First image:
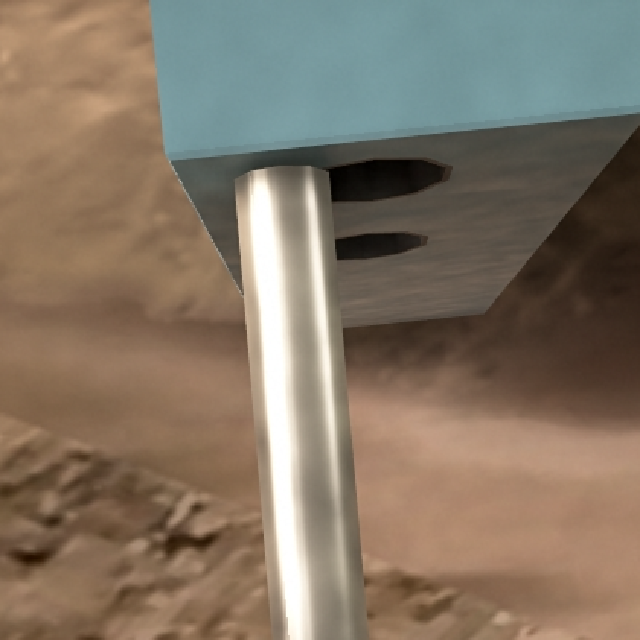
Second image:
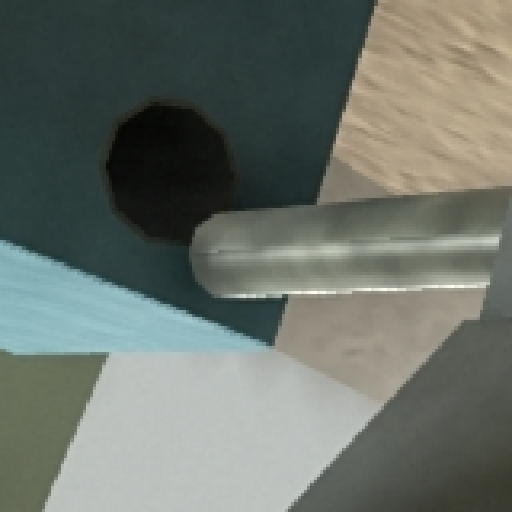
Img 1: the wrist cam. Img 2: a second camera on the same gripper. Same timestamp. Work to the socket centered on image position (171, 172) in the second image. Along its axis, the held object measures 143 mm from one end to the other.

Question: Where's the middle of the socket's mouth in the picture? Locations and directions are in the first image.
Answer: [372, 181]
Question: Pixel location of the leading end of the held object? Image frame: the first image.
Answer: [282, 179]
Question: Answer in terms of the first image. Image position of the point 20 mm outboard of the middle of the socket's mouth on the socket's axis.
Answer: [394, 385]
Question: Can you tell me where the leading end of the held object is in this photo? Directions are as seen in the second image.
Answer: [226, 255]
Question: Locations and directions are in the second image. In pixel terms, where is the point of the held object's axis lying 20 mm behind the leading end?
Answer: [351, 246]
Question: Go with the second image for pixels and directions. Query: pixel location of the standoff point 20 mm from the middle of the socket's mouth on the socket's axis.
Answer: [292, 156]
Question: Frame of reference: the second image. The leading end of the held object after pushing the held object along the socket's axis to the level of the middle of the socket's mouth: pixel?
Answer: [222, 255]
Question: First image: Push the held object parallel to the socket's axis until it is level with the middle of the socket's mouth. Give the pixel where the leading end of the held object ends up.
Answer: [281, 173]
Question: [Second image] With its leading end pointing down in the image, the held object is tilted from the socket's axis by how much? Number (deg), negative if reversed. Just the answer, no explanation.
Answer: 0
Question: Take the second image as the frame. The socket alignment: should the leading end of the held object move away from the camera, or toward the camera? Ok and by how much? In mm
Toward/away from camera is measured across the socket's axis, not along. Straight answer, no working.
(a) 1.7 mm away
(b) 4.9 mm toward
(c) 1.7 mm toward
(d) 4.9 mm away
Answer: b
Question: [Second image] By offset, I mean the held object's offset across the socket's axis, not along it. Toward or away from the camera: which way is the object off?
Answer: Away from the camera
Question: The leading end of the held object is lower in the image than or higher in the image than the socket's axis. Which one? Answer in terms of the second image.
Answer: Lower
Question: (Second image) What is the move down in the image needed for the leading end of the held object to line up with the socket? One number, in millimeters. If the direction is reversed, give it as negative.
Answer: -9.1
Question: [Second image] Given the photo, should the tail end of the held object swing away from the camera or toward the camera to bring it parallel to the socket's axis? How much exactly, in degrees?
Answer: 1 deg toward
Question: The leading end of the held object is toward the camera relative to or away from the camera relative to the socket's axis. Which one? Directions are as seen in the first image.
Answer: Toward
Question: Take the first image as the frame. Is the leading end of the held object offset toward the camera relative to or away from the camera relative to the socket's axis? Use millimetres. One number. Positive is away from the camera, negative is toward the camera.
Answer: -6.0
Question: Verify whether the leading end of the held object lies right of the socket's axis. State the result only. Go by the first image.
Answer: No
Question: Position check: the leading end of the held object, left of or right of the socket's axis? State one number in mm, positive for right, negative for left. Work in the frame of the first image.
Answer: -8.4
